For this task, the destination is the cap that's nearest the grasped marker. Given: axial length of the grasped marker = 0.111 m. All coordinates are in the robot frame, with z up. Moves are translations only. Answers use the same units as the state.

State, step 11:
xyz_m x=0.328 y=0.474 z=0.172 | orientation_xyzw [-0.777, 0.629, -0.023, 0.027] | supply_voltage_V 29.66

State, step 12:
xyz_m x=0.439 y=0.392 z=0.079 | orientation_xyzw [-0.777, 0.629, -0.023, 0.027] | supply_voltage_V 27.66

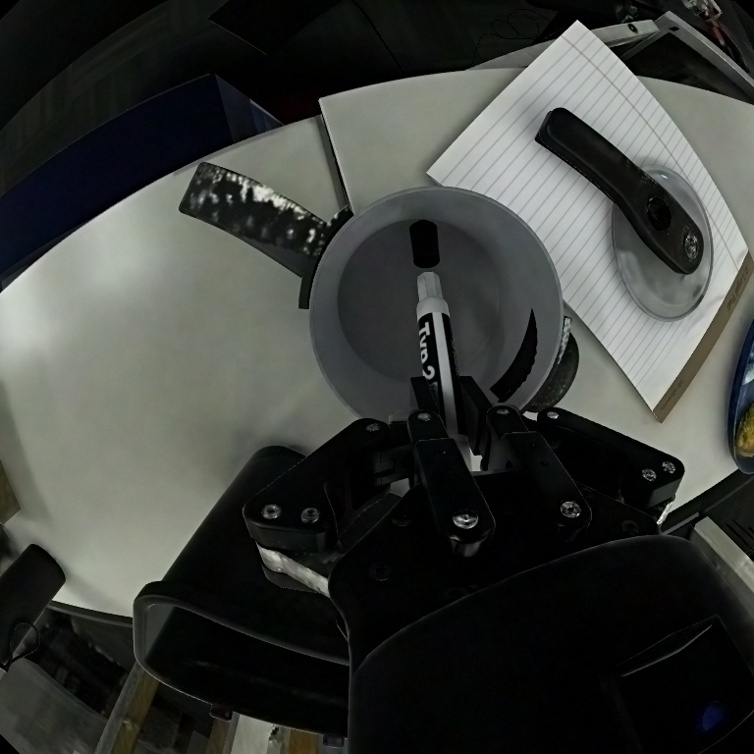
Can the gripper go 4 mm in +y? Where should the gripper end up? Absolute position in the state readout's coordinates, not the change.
x=0.439 y=0.396 z=0.079

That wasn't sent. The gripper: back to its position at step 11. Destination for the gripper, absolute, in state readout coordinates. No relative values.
x=0.328 y=0.474 z=0.172
